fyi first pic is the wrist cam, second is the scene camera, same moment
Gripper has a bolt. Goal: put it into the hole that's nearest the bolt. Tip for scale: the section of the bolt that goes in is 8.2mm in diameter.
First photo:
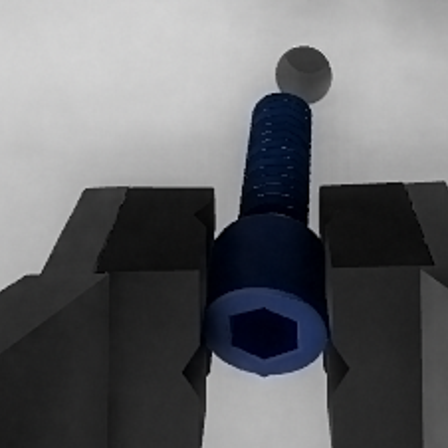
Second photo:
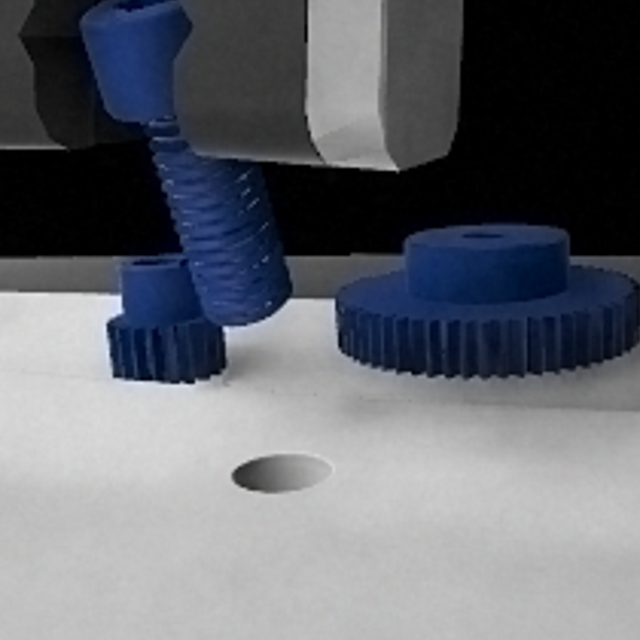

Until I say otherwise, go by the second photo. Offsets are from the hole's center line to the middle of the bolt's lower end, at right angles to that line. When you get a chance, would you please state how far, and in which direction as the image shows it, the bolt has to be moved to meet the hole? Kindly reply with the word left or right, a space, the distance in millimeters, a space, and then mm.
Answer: right 1.7 mm
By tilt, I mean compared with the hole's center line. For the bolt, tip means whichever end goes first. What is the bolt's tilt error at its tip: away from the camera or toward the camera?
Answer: The tip is off by 21° away from the camera.
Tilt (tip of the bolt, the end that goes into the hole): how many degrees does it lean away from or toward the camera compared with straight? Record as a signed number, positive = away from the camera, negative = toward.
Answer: 21°
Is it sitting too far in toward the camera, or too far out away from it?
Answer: Too far out away from it
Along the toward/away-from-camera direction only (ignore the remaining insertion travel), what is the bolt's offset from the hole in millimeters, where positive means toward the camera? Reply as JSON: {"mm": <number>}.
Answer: {"mm": -1.3}
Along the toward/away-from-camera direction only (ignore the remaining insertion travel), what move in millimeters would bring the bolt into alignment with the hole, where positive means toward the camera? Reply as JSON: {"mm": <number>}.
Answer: {"mm": 1.3}
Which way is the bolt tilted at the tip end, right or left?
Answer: Right
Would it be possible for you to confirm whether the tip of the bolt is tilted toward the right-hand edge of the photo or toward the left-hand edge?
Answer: It is tilted toward the right-hand edge.
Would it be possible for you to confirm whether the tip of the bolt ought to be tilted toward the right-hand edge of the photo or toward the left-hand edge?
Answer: It ought to be tilted toward the left-hand edge.
